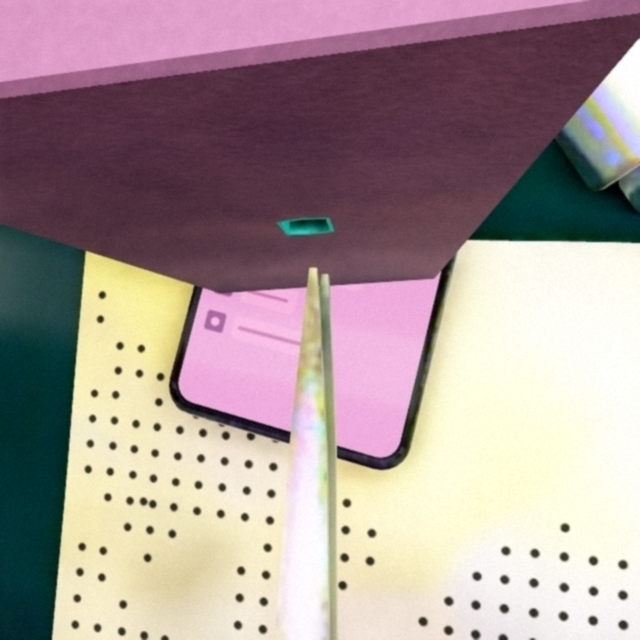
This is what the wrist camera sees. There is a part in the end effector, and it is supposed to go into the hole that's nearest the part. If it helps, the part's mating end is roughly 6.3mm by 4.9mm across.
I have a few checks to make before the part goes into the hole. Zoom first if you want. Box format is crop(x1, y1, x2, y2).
crop(180, 140, 460, 420)
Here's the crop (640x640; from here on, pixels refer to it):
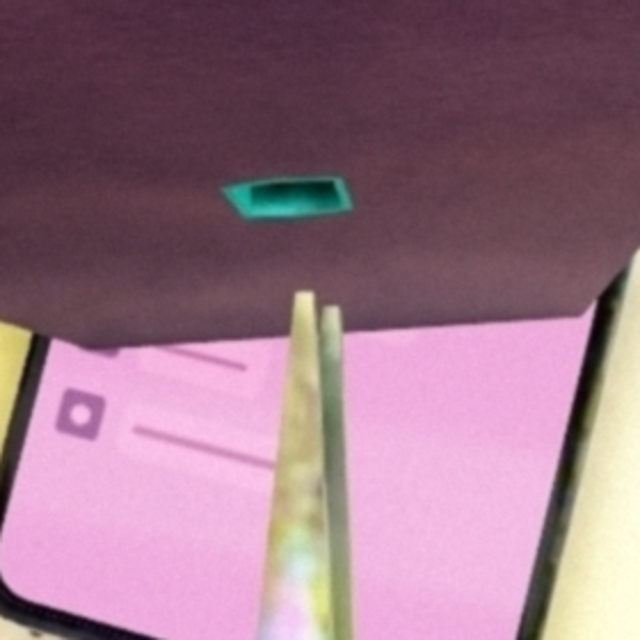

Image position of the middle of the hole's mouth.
(289, 198)

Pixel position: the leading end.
(319, 298)

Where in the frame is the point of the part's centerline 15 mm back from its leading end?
(311, 508)

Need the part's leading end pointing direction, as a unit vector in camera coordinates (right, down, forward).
[0.04, -1.00, 0.07]

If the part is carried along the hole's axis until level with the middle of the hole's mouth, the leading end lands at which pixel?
(315, 221)

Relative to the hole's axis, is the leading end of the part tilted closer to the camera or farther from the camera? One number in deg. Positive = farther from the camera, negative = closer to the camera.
0

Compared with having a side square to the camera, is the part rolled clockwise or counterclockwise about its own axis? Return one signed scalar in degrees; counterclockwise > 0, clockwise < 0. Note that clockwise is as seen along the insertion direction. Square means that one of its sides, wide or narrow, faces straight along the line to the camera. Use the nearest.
+21

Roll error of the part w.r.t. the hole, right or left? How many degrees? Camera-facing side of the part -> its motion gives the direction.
13° left

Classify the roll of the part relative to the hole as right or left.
left

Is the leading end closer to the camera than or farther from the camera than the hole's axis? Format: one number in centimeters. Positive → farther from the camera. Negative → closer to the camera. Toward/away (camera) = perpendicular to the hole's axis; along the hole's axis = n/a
+0.66

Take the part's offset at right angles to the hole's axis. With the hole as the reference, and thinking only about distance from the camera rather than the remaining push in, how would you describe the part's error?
Further from the camera than the target

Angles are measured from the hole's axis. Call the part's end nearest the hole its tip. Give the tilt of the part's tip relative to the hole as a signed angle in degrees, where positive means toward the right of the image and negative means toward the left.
+5°

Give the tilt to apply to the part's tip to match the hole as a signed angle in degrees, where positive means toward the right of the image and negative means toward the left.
-5°
